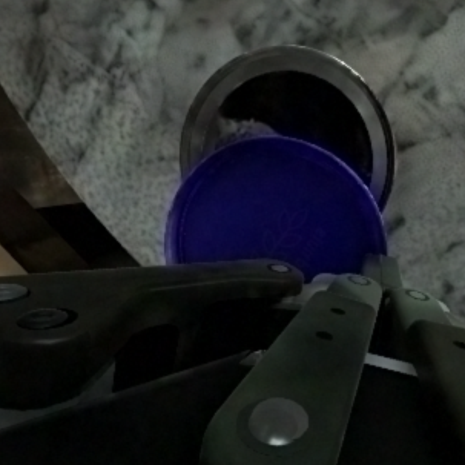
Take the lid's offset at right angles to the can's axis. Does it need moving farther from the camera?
No.

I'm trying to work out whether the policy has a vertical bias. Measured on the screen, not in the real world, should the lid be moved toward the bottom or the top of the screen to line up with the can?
Top
